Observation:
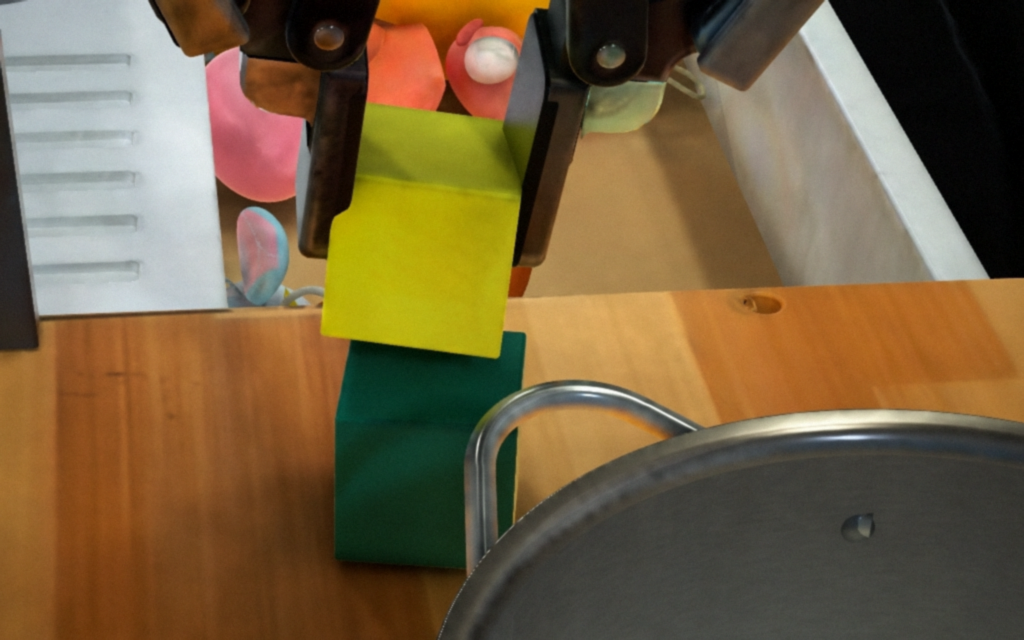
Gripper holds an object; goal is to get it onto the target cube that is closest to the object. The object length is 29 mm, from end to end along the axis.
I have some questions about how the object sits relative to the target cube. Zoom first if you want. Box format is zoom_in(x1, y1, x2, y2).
zoom_in(230, 60, 740, 570)
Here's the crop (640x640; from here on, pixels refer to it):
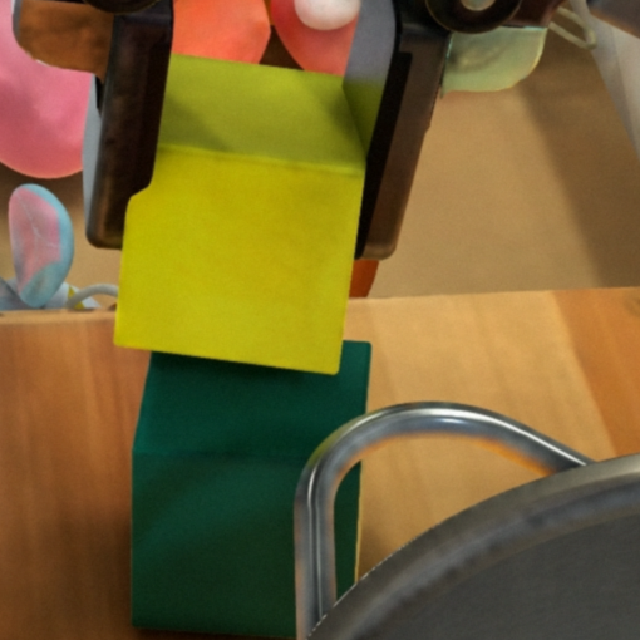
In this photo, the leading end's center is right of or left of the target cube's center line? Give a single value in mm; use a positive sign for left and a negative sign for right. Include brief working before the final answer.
Leading end at (235, 310), target cube at (255, 392)
Gap along the axis ≈ 7.6 mm
Pushed straight on, it lands at (234, 358)
Its miss has a component of 22.2 px left
Scale that way ≈ 7.59 px/mm
Offset = 22.2 / 7.59 = 2.9 mm
Answer: 2.9
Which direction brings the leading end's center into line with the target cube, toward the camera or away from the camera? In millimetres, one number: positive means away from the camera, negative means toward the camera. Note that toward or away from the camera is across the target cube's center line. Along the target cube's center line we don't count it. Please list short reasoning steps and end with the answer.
Leading end at (235, 310), target cube at (255, 392)
Gap along the axis ≈ 7.6 mm
Pushed straight on, it lands at (234, 358)
Its miss has a component of 34.0 px away from the camera
Scale that way ≈ 4.2 px/mm
Offset = 34.0 / 4.2 = 8.1 mm
Answer: -8.1
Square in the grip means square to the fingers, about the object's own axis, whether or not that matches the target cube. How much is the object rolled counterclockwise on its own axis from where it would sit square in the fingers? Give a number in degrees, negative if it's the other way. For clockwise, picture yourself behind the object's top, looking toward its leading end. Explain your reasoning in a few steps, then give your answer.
Across its leading end, its midline runs from (126, 295) to (344, 324)
Square in the fingers, that would run from (125, 305) to (343, 314)
So it's rolled about 11° clockwise
Answer: -11
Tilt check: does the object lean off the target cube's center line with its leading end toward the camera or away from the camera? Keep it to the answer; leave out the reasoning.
toward
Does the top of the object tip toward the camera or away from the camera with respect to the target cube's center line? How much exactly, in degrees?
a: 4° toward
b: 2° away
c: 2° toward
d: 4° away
d
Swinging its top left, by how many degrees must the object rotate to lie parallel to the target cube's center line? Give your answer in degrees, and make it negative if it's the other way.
4
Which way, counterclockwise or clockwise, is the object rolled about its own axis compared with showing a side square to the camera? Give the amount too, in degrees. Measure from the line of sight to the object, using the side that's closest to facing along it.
clockwise, 2°
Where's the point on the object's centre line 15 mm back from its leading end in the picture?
(247, 208)
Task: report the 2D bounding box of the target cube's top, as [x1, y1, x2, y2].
[129, 324, 373, 465]
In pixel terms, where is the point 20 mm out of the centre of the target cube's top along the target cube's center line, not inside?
(259, 262)
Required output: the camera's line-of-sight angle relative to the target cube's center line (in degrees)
56°
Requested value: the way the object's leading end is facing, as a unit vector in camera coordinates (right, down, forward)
[-0.12, 0.87, 0.47]
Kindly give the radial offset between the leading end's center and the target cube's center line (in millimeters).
8.6 mm
